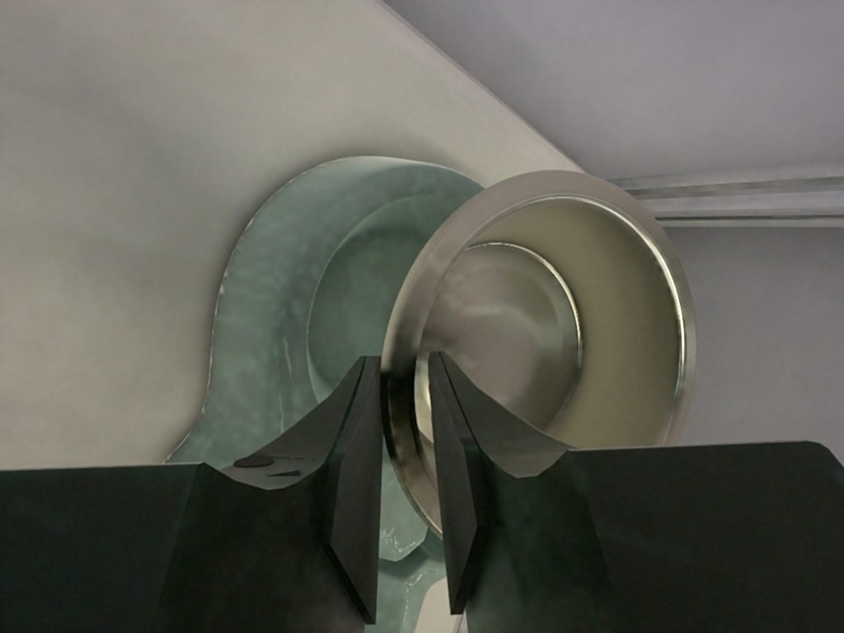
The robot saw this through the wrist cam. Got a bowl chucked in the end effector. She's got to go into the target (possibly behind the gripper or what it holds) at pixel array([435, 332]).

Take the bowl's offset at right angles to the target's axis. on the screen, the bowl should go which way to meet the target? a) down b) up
b
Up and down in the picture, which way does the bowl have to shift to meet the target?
Up
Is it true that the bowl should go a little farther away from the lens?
No
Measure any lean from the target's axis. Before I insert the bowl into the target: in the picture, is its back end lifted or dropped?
Lifted
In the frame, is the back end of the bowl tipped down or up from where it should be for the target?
up
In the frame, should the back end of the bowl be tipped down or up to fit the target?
down
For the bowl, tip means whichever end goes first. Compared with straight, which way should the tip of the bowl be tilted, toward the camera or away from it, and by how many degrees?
Toward the camera, 12°
